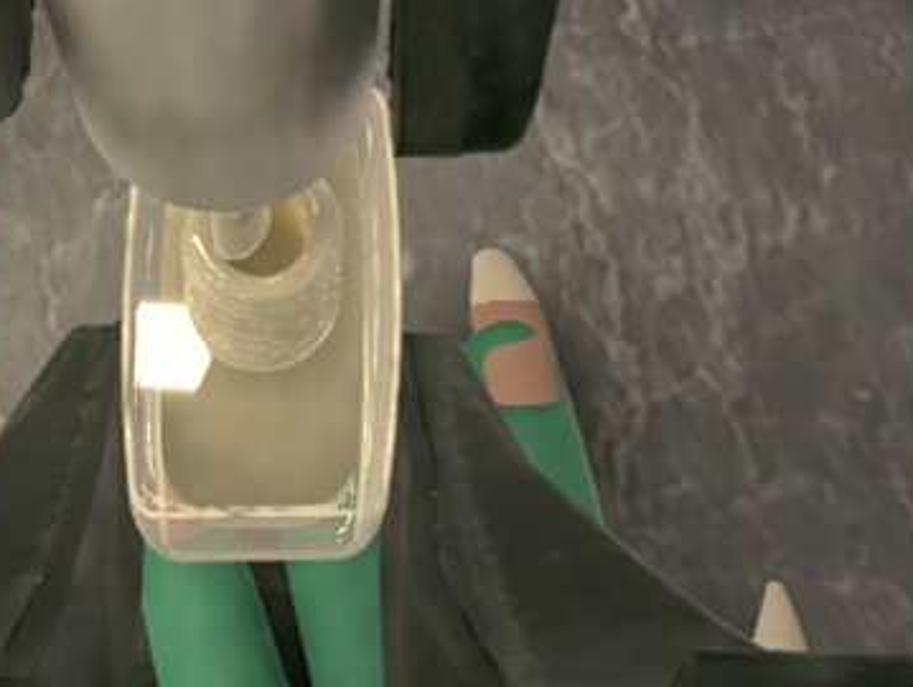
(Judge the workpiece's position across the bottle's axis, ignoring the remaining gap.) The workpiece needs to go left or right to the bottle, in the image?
Right

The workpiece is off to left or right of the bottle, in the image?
Left

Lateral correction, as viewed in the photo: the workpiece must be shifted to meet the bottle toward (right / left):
Right

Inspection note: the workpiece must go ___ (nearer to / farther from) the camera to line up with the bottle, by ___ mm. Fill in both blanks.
Farther from, 1.5 mm
